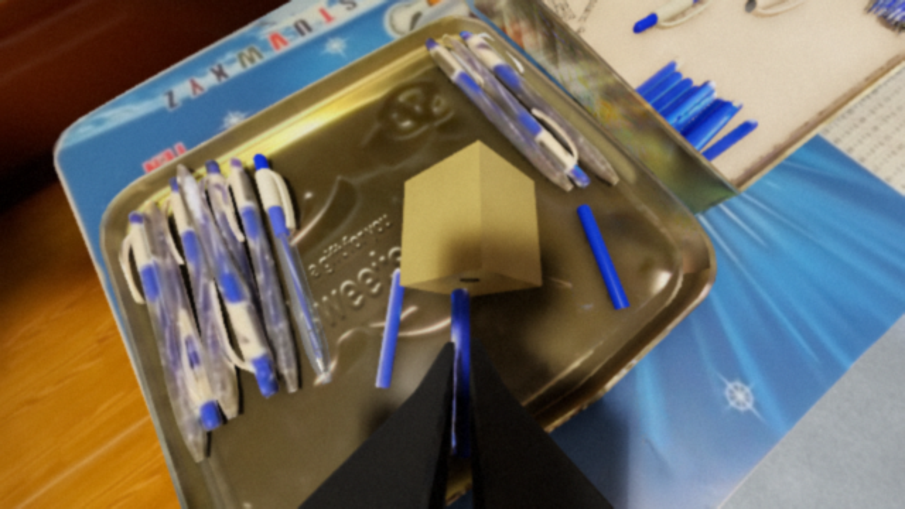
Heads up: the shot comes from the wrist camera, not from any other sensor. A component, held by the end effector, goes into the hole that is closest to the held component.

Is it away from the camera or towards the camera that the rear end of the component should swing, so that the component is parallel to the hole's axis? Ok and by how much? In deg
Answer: Towards, 9°
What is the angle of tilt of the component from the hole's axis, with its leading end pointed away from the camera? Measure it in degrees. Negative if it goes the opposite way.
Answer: -9
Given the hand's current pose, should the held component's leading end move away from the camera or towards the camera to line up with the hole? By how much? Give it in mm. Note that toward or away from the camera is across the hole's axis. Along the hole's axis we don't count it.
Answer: Hard to tell from this view: probably between 3.0 mm towards and 9.0 mm away. A closer look or another angle would help.
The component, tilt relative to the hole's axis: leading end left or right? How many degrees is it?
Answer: 0°
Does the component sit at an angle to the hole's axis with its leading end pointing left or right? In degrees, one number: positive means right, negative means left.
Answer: 0
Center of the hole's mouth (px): x=469, y=280
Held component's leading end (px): x=460, y=288
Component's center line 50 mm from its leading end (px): x=461, y=432
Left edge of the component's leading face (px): x=451, y=288
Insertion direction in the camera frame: [0.00, -0.96, 0.29]
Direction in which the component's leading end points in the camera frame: [0.00, -0.99, 0.14]
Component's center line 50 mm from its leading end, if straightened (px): x=460, y=440
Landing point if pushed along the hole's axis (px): x=460, y=278
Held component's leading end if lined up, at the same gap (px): x=470, y=290
